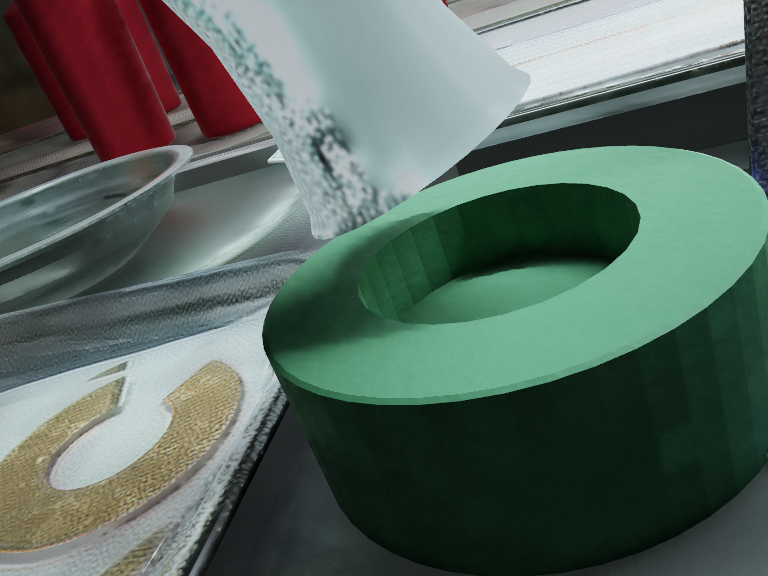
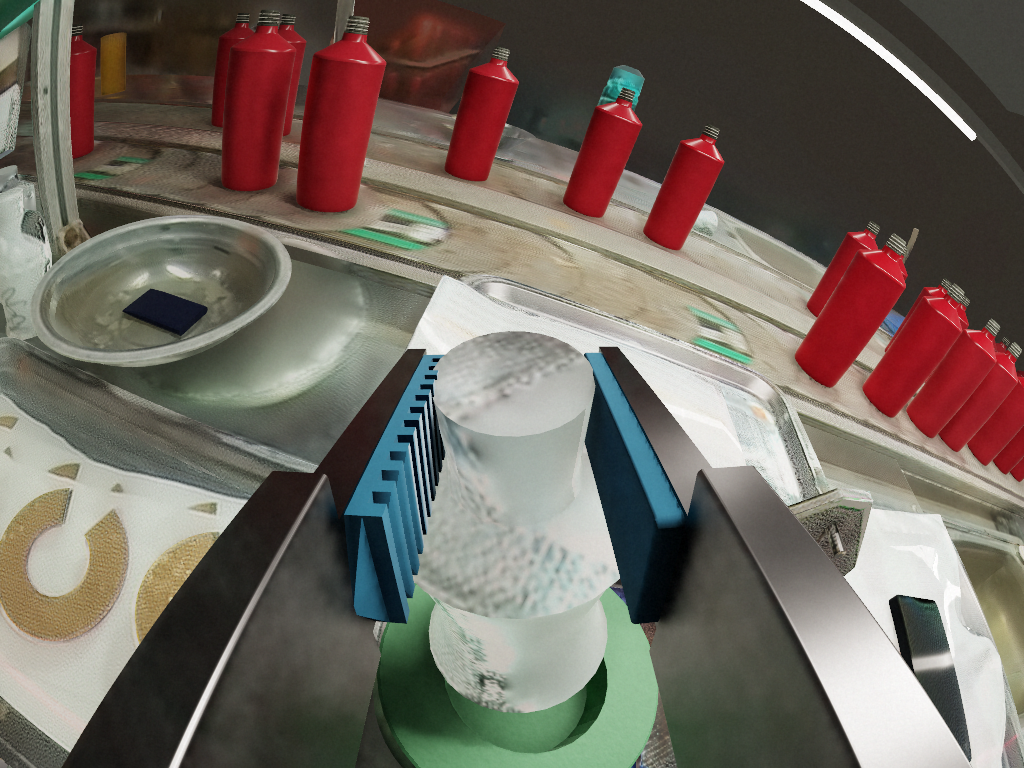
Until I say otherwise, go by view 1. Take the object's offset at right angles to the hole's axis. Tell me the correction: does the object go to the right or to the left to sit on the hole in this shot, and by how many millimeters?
To the right, 10 millimeters

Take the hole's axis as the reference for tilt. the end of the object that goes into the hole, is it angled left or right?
right

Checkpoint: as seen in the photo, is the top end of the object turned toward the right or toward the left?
left

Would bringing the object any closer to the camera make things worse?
No

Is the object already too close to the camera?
No

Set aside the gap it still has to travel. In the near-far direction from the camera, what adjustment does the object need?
Move it nearer the camera.

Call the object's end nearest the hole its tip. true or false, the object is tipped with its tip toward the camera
true

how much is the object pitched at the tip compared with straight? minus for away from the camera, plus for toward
+3°

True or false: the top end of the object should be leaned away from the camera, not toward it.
False
